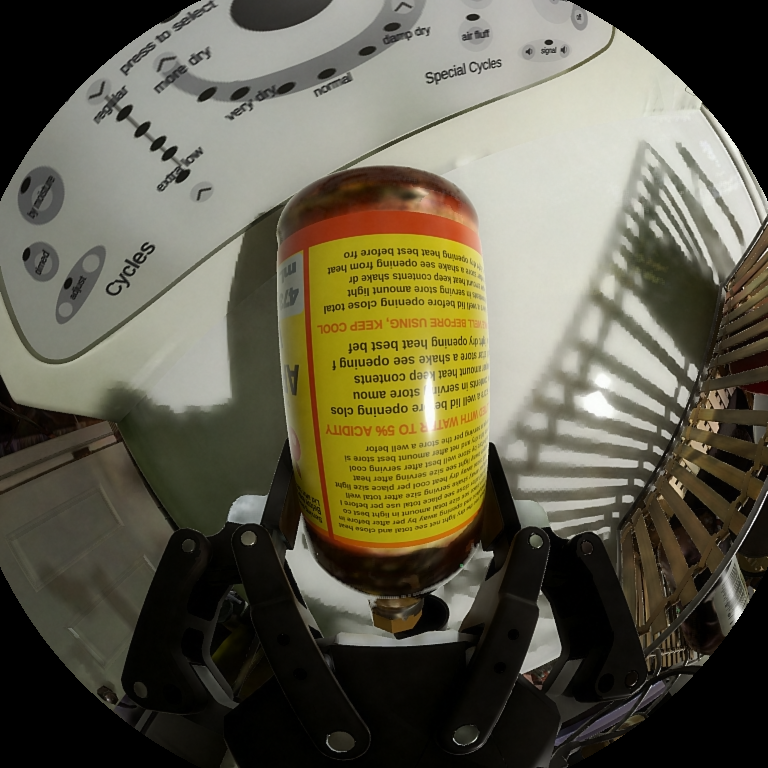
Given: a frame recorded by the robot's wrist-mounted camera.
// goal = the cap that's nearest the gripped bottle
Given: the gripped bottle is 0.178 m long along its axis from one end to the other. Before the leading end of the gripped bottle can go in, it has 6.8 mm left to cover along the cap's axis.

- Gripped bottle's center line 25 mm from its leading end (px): (393, 582)

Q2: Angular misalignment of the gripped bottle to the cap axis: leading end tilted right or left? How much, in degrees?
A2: 1° left
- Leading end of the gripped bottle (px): (395, 614)
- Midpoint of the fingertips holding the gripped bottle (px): (390, 444)

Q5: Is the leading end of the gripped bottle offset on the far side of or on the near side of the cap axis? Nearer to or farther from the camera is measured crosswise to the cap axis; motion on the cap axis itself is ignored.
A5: Near side
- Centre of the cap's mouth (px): (420, 613)

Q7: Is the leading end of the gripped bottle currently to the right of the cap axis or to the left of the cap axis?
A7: Left
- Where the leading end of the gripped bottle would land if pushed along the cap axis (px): (396, 621)
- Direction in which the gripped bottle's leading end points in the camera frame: [0.05, 0.99, 0.13]

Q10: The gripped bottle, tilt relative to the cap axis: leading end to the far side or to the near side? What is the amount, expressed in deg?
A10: 1° to the near side
